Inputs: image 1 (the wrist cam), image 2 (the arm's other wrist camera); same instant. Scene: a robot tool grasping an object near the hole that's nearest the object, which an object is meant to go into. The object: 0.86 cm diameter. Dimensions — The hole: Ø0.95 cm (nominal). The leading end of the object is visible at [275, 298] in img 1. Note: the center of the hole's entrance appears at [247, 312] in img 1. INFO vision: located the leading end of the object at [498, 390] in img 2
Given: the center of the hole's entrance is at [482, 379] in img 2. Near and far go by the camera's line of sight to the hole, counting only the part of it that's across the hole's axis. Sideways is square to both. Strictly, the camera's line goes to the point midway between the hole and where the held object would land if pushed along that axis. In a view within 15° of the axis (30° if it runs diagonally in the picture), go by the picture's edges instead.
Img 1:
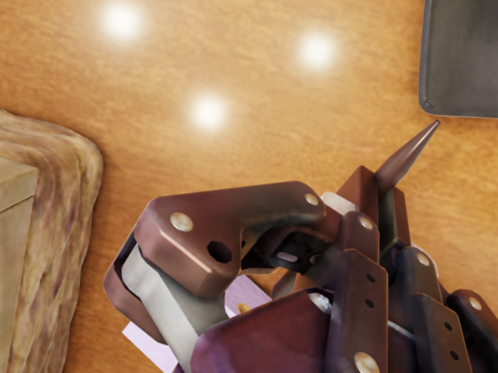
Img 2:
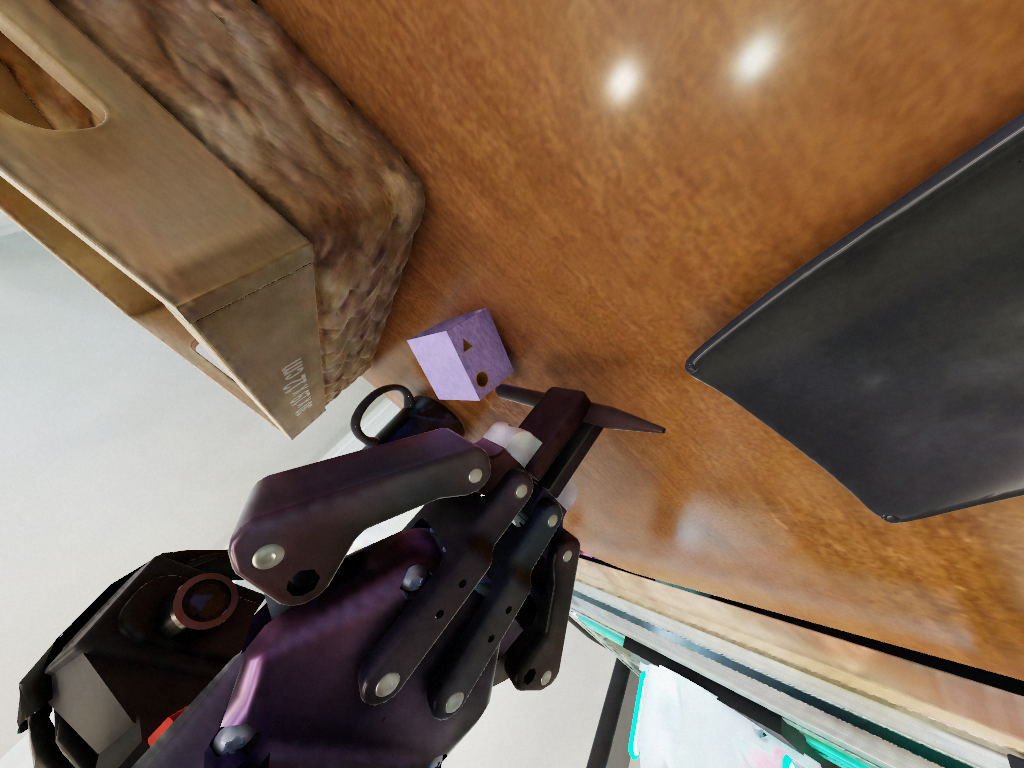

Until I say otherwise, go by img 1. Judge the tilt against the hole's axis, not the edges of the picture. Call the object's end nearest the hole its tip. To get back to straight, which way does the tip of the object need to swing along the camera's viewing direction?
Toward the camera
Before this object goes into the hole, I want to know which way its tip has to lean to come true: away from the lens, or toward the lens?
Toward the lens
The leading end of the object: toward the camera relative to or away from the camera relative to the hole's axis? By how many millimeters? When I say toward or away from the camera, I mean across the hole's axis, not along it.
toward, 4.8 mm
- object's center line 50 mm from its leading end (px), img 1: [345, 222]
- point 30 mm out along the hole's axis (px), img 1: [288, 265]
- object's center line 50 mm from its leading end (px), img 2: [554, 403]
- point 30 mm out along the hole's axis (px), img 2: [516, 377]
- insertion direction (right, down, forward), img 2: [-0.73, 0.02, 0.69]
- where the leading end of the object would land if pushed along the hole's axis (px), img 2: [480, 390]
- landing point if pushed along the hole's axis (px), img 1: [252, 324]
